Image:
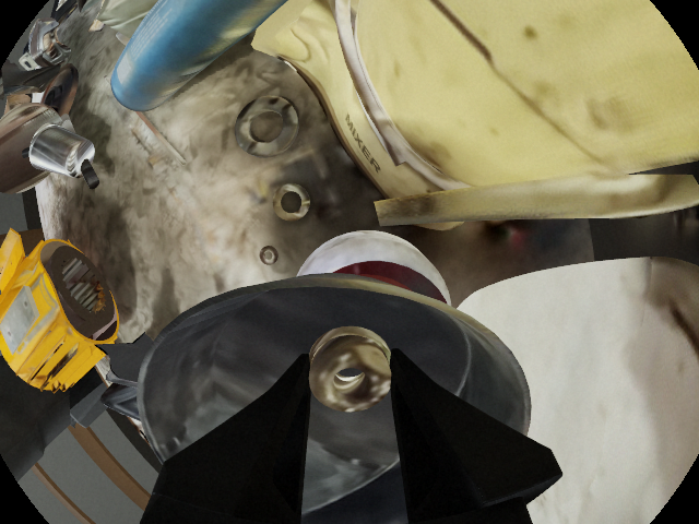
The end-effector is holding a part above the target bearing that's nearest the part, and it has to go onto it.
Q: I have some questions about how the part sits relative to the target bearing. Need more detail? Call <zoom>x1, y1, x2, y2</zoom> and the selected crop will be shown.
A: <zoom>270, 270, 450, 450</zoom>
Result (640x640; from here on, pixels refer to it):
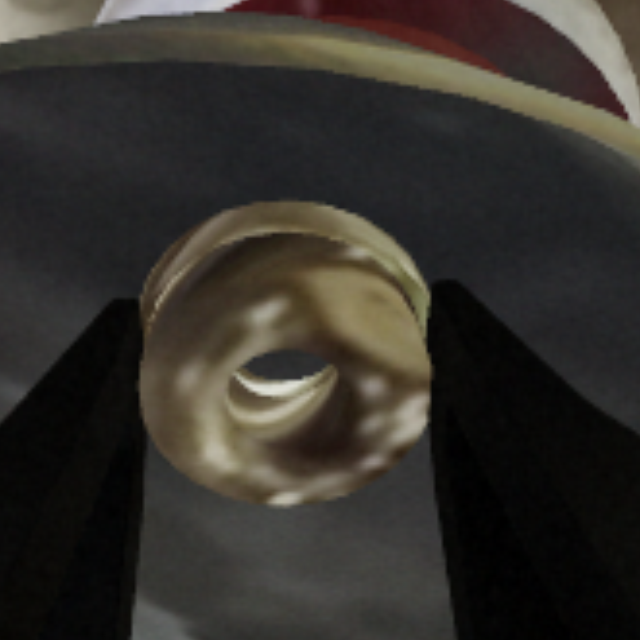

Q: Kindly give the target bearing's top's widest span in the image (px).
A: 317

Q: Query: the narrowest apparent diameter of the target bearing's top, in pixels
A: 256

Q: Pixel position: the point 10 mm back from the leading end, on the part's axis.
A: [286, 399]

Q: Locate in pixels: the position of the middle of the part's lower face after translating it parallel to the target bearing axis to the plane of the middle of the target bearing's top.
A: [284, 350]

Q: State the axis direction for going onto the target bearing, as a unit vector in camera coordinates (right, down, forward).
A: [-0.01, -0.18, 0.98]

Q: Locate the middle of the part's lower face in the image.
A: [284, 352]

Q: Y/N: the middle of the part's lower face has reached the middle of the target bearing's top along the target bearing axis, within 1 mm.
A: Yes

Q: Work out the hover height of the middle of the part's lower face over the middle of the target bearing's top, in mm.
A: 0.5

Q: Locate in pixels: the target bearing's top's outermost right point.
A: [445, 367]

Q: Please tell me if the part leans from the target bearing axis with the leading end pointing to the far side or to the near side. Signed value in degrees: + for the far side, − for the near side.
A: -1

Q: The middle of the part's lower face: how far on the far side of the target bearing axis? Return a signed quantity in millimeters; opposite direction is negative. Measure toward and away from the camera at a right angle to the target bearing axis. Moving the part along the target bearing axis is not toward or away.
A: -3.7

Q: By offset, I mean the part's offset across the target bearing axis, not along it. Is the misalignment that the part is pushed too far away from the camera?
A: No

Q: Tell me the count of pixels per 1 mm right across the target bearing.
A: 8.0

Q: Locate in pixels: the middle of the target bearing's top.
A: [286, 374]
